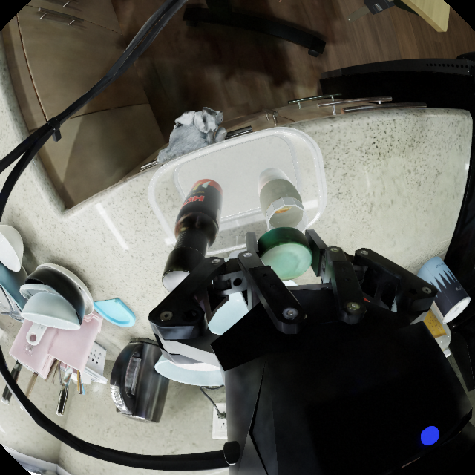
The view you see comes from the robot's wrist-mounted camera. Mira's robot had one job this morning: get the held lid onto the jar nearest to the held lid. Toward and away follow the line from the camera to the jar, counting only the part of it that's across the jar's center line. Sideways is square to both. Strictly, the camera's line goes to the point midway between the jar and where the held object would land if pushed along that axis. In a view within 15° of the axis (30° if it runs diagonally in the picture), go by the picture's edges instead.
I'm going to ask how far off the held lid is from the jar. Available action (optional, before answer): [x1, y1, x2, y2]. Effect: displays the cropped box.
[190, 170, 320, 300]
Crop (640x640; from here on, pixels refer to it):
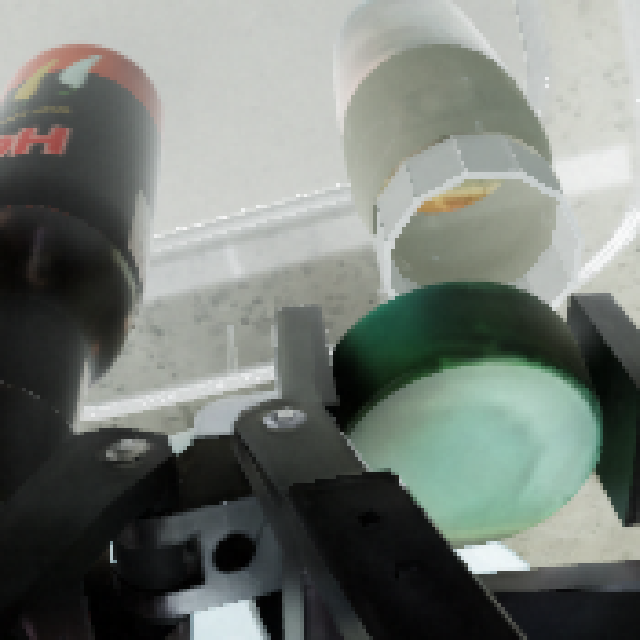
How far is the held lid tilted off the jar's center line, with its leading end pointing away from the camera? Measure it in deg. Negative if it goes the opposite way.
-3
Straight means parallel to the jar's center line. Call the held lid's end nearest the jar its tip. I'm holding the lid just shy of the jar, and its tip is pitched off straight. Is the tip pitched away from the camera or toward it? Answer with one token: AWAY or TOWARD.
TOWARD
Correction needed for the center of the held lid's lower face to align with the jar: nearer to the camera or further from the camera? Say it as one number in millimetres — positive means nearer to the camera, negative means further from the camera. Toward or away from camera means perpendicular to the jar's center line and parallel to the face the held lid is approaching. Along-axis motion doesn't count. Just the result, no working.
1.5
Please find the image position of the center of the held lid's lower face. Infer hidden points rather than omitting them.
(449, 384)
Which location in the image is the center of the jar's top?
(484, 261)
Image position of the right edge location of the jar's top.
(583, 230)
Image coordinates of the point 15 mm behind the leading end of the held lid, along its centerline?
(465, 452)
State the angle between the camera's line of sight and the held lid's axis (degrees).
43 deg
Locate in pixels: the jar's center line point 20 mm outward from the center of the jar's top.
(508, 328)
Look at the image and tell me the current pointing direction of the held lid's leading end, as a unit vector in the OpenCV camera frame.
[-0.01, -0.63, 0.78]
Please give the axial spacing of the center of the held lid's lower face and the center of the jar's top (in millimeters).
27.2 mm
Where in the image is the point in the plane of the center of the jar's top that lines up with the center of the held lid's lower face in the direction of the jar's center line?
(424, 288)
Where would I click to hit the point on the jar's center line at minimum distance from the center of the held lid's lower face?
(517, 355)
